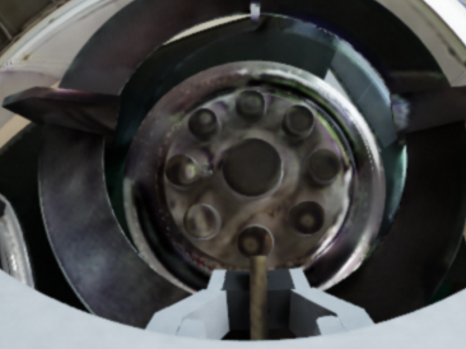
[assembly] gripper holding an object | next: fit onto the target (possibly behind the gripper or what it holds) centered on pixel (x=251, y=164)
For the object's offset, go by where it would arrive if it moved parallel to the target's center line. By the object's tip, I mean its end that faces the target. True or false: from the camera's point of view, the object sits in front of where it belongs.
False
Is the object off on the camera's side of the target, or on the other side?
the other side
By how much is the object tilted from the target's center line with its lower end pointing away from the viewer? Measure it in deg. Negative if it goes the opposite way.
+2
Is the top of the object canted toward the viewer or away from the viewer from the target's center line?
toward
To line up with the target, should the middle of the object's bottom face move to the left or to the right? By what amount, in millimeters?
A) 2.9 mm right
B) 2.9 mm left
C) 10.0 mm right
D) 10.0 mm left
B
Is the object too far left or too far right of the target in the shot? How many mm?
Right, 2.9 mm
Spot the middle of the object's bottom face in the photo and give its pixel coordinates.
(255, 141)
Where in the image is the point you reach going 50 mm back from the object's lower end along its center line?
(255, 99)
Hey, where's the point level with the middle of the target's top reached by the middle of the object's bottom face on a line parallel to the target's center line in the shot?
(255, 153)
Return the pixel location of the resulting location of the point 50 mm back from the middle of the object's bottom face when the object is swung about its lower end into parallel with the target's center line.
(254, 95)
